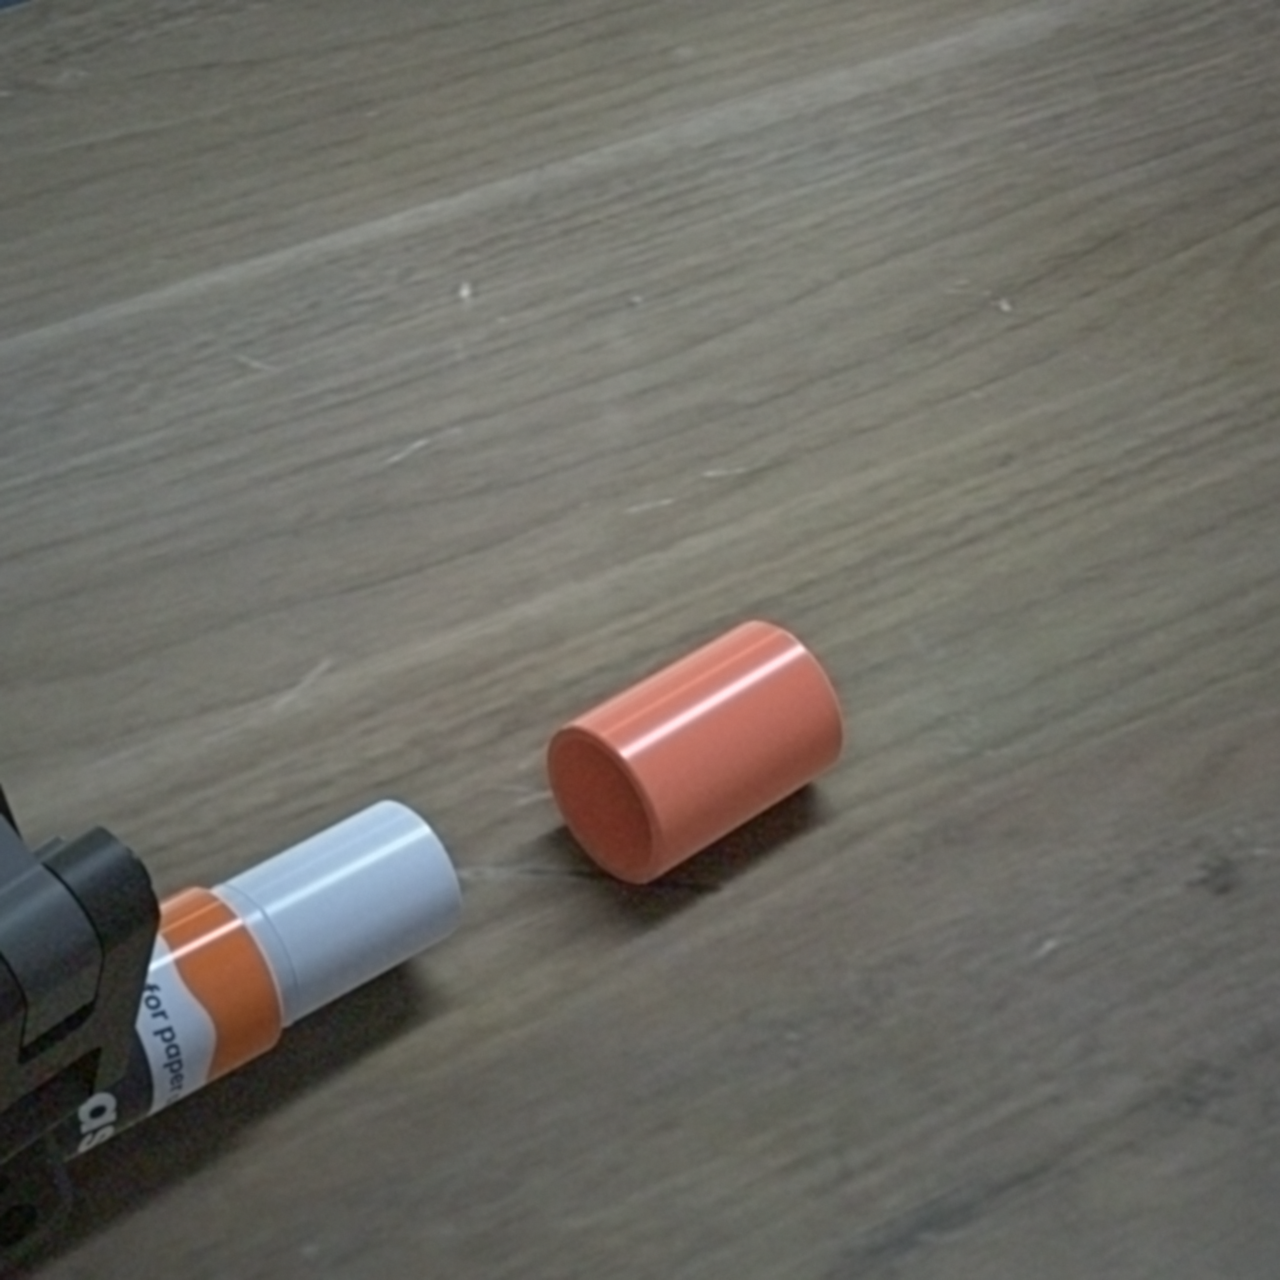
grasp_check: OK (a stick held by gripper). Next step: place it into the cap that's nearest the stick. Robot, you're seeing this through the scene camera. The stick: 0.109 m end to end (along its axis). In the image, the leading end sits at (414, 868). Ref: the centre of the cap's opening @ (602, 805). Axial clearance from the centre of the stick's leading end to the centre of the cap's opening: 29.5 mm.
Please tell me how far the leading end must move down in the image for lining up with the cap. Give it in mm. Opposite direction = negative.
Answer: 5.8
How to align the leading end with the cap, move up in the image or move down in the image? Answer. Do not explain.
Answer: down
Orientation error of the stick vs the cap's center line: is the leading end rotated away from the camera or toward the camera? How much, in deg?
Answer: 2° away
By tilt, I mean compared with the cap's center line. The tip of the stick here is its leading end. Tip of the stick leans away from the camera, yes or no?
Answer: Yes
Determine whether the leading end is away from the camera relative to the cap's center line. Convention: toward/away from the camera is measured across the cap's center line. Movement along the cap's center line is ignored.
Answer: yes
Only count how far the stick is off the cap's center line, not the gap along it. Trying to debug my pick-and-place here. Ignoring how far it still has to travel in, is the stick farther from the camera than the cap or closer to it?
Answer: Farther
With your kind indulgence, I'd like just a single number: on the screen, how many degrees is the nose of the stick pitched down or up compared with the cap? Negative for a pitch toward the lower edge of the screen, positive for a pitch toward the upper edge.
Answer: -2°
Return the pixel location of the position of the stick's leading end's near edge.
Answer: (445, 850)
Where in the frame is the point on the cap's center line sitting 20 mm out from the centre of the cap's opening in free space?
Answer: (493, 870)
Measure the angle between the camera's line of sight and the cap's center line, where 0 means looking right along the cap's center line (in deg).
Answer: 62
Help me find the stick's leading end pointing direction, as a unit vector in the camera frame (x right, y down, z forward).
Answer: [0.75, -0.38, 0.54]
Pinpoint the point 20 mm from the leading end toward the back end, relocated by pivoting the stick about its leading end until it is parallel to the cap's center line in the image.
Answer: (298, 936)
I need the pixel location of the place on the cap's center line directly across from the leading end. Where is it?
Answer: (439, 902)
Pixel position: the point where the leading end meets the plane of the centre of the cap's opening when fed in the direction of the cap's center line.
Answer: (578, 772)
